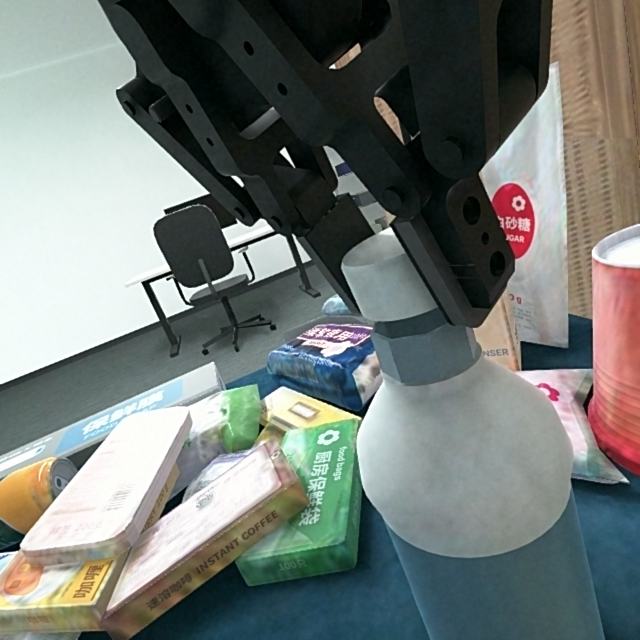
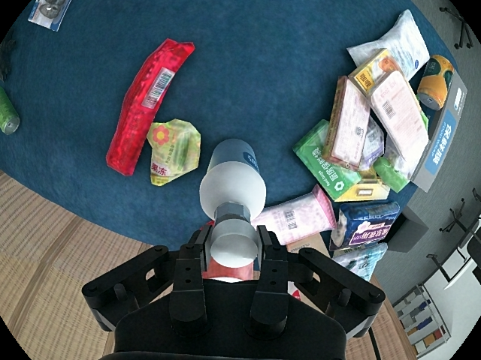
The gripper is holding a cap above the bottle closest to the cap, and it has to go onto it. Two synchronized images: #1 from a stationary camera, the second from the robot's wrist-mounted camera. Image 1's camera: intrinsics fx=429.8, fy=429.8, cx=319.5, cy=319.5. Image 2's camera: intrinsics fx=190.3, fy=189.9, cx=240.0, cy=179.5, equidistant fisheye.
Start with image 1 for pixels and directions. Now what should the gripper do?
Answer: Swing the cap's rear end 4 degrees to the right and 5 degrees further from the camera, pivoting on its leading end. Move the cap 1.8 mm to the left and 4.2 mm nearer to the camera. Then slide it straight on.
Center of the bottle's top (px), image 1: (417, 318)
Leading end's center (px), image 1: (415, 290)
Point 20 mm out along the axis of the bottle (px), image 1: (399, 256)
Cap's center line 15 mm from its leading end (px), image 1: (398, 246)
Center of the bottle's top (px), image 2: (232, 227)
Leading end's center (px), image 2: (234, 237)
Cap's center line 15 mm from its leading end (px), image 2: (234, 250)
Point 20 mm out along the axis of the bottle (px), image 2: (231, 245)
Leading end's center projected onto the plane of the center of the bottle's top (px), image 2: (234, 231)
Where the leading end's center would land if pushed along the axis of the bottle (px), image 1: (421, 312)
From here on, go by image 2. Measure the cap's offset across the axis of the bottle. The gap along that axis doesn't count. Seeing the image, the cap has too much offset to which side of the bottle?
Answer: The right
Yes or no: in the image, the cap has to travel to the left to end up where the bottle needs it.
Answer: Yes
